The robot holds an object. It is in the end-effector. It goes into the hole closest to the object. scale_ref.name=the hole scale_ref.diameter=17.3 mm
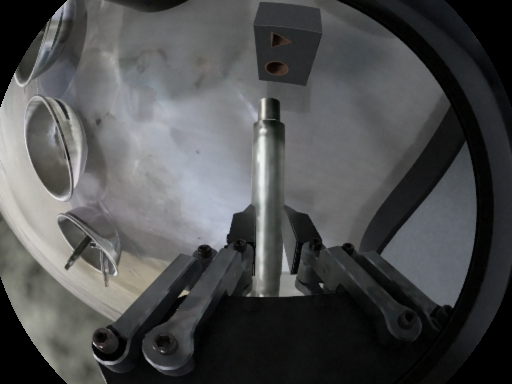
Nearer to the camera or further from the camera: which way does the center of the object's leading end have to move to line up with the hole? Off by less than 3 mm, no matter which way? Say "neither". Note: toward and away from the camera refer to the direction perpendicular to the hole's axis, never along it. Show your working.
Leading end at (269,103), hole at (276,68)
Gap along the axis ≈ 35.4 mm
Pushed straight in, it lands at (273,68)
Its miss has a component of 0.1 px further from the camera
Scale that way ≈ 0.73 px/mm
Offset = 0.1 / 0.73 = 0.1 mm
=> neither
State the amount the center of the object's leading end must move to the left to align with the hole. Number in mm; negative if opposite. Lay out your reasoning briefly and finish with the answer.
Leading end at (269,103), hole at (276,68)
Gap along the axis ≈ 35.4 mm
Pushed straight in, it lands at (273,68)
Its miss has a component of 2.8 px to the left
Scale that way ≈ 1.22 px/mm
Offset = 2.8 / 1.22 = 2.3 mm
=> -2.3
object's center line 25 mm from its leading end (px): (268,133)
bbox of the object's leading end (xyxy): [257, 97, 280, 108]
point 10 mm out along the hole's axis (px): (275,77)
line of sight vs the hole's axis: 50°
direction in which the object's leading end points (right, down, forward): [0.02, -1.00, 0.03]
